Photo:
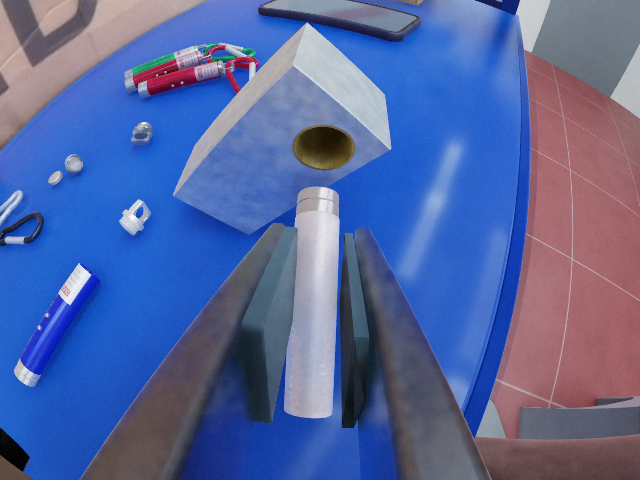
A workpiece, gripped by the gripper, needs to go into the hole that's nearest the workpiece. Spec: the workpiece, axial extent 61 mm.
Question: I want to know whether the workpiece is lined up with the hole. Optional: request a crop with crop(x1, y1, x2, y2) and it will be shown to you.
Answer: crop(140, 20, 470, 350)
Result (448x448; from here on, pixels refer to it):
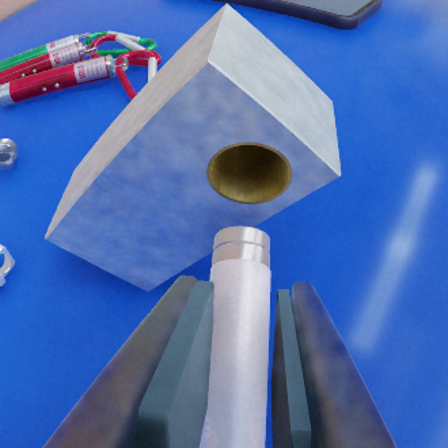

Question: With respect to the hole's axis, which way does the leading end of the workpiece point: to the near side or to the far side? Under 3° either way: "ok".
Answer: Near side

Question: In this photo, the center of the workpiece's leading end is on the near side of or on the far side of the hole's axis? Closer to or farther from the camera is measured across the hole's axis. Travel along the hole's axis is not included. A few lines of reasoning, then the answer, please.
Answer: Leading end at (242, 233), hole at (249, 175)
Gap along the axis ≈ 7.5 mm
Pushed straight in, it lands at (245, 208)
Its miss has a component of 33.2 px to the far side
Scale that way ≈ 3.23 px/mm
Offset = 33.2 / 3.23 = 10.3 mm
So: Far side

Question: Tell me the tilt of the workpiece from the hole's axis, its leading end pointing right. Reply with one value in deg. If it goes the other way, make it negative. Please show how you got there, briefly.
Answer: Leading end at (242, 233)
30 mm back along its center line: (231, 373)
If it were straight, that would be at (229, 363)
The difference has a component of 3.9 px right
At about 5.36 px/mm, that's 3.9 / 5.36 = 0.7 mm
Its tail end leans asin(0.7 / 30) = 1° that way, so its leading end points left
So: -1
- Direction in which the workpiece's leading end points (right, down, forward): [0.07, -0.95, 0.31]
